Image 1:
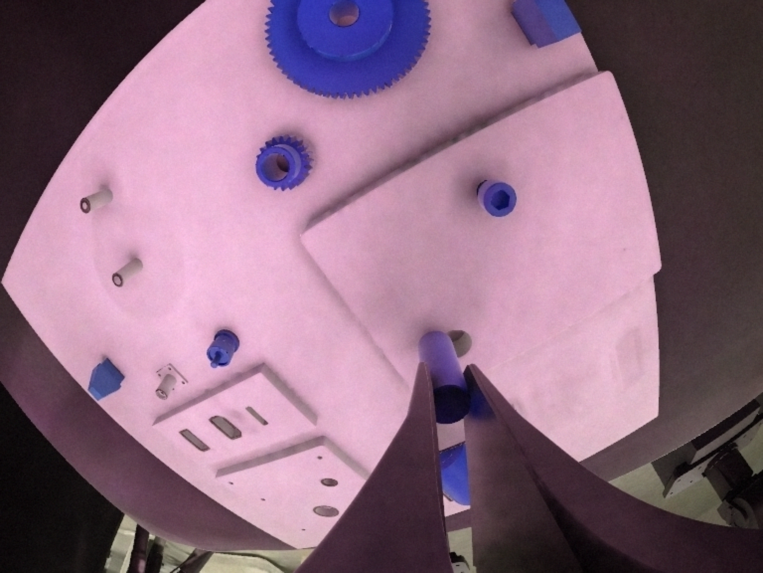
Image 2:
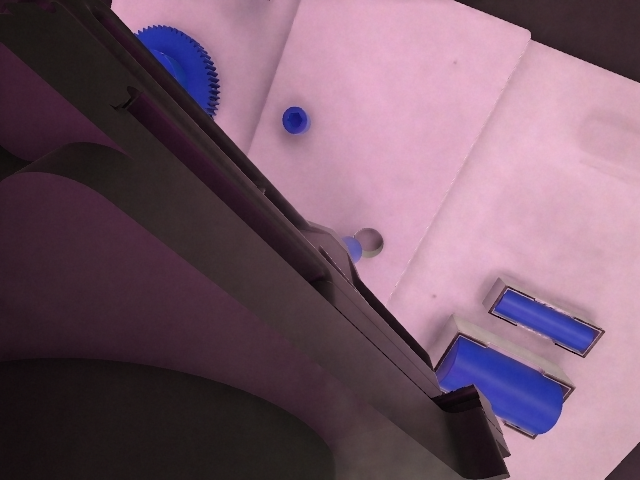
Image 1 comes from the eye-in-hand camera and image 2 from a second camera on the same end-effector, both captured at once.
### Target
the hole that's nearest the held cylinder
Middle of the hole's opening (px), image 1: (454, 345)
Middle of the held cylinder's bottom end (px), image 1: (435, 346)
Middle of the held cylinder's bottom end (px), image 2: (348, 250)
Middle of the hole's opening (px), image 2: (367, 243)
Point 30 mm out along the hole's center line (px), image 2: (364, 258)
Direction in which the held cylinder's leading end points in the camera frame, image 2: [0.36, -0.07, 0.93]
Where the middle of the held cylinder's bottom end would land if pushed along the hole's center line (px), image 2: (349, 248)
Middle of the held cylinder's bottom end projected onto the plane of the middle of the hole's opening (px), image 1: (433, 340)

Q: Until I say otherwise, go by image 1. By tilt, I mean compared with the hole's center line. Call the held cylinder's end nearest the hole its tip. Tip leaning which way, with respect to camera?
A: Away from the camera.

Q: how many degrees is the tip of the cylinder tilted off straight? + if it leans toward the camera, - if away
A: -13°

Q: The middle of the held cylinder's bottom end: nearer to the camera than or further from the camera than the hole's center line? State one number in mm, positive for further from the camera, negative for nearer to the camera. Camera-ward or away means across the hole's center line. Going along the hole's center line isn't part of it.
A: -6.1

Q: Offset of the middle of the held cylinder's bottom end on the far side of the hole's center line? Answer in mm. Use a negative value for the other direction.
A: -6.1
